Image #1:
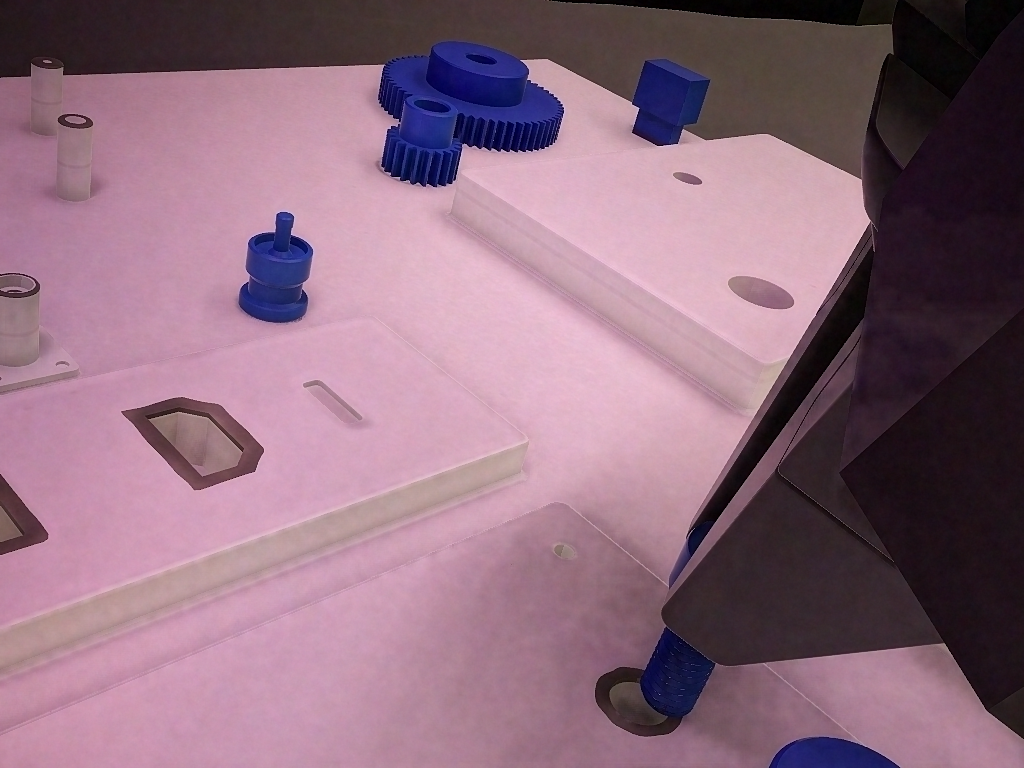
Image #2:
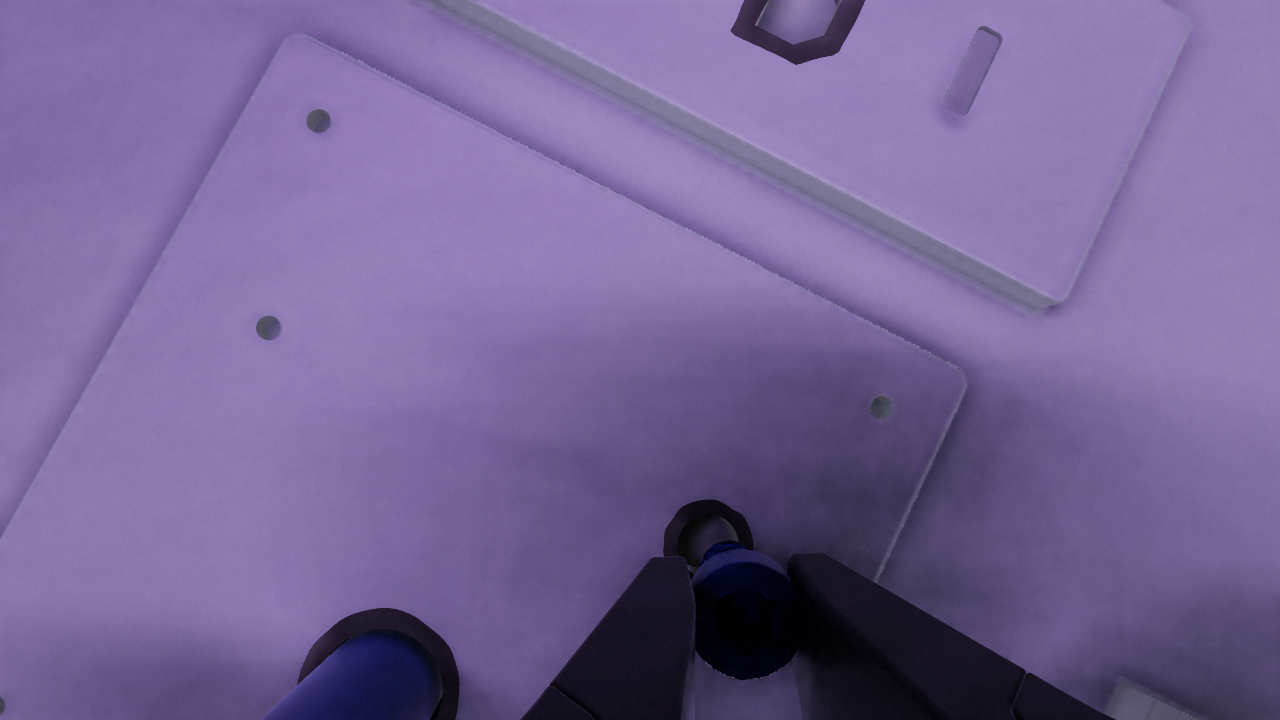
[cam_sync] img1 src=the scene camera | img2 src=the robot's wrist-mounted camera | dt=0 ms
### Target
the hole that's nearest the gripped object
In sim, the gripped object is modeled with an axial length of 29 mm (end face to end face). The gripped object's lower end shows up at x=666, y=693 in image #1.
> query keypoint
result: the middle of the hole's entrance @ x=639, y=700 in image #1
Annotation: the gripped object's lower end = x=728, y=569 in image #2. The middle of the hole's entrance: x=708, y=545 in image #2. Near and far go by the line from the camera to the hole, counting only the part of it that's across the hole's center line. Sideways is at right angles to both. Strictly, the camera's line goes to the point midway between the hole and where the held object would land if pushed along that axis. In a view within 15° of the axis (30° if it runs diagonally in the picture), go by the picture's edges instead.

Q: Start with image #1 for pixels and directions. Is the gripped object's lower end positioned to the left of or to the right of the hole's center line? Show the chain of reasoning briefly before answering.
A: Leading end at x=666, y=693, hole at x=639, y=700
Gap along the axis ≈ 0.8 mm
Pushed straight in, it lands at x=664, y=697
Its miss has a component of 22.1 px to the right
Scale that way ≈ 7.23 px/mm
Offset = 22.1 / 7.23 = 3.1 mm
Final answer: Right
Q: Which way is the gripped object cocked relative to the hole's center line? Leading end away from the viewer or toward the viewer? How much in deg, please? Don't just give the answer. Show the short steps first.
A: Leading end at x=666, y=693
10 mm back along its center line: x=689, y=649
If it were straight, that would be at x=687, y=643
The difference has a component of 4.8 px toward the viewer
At about 4.68 px/mm, that's 4.8 / 4.68 = 1.0 mm
Its back end leans asin(1.0 / 10) = 6° that way, so its leading end points away from the viewer
Final answer: 6° away
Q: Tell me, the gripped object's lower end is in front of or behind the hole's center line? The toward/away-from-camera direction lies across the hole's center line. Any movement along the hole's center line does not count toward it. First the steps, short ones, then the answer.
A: Leading end at x=666, y=693, hole at x=639, y=700
Gap along the axis ≈ 0.8 mm
Pushed straight in, it lands at x=664, y=697
Its miss has a component of 13.8 px away from the viewer
Scale that way ≈ 4.86 px/mm
Offset = 13.8 / 4.86 = 2.8 mm
Final answer: Behind
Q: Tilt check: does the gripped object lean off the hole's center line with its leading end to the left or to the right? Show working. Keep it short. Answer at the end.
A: Leading end at x=666, y=693
10 mm back along its center line: x=689, y=649
If it were straight, that would be at x=687, y=643
The difference has a component of 3.4 px to the right
At about 7.47 px/mm, that's 3.4 / 7.47 = 0.5 mm
Its back end leans asin(0.5 / 10) = 3° that way, so its leading end points to the left
Final answer: Left
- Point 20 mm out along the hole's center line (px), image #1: x=682, y=595
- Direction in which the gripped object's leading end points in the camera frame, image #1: [-0.23, 0.77, 0.60]
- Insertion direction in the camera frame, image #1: [-0.22, 0.83, 0.50]
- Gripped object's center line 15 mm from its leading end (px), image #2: x=735, y=593
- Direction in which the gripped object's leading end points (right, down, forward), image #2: [0.05, 0.03, 1.00]
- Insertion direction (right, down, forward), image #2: [-0.06, 0.07, 1.00]
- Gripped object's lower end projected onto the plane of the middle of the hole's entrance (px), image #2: x=728, y=568
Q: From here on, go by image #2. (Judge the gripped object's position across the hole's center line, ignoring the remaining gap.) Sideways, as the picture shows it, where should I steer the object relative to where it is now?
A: Further left
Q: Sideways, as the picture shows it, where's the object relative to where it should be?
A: Too far right
